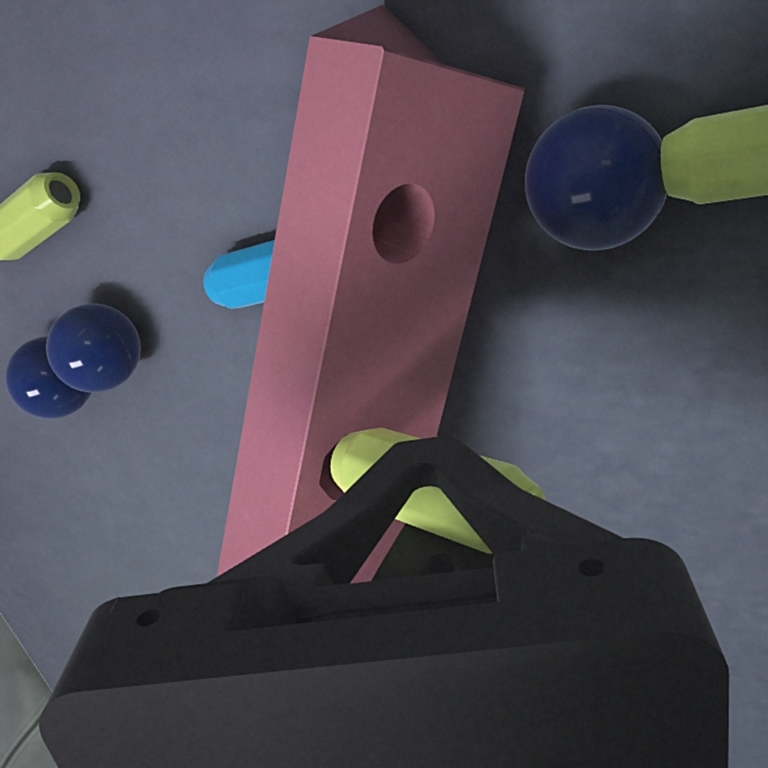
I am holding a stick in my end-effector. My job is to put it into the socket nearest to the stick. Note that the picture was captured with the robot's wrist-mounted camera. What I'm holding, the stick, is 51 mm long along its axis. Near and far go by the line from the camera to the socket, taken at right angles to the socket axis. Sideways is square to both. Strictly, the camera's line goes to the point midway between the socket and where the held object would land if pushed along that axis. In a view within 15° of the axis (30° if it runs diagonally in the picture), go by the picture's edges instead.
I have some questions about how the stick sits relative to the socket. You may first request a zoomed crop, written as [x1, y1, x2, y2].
[270, 340, 450, 520]
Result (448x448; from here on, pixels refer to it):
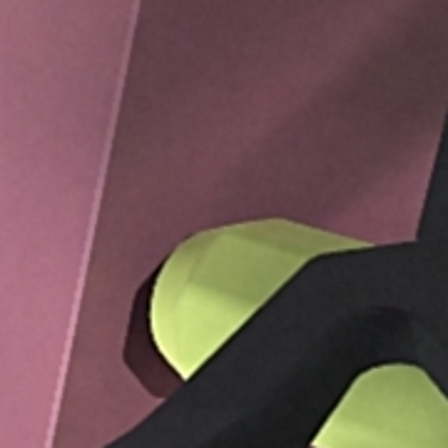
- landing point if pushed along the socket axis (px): (166, 273)
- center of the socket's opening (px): (201, 313)
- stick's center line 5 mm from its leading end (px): (235, 309)
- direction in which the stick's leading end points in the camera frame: [-0.75, -0.18, 0.64]
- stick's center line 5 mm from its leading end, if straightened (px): (229, 319)
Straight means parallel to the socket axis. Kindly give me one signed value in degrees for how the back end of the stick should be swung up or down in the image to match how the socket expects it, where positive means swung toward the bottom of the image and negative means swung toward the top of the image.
+14°
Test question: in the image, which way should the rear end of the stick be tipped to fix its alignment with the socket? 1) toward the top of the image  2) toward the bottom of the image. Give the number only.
2
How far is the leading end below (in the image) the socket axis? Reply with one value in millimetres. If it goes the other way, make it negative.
-1
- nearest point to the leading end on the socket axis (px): (233, 337)
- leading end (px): (198, 297)
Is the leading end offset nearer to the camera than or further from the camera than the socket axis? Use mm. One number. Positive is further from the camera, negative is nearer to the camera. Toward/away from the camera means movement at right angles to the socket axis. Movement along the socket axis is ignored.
-8
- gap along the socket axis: 5 mm
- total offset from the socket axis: 8 mm
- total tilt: 14°
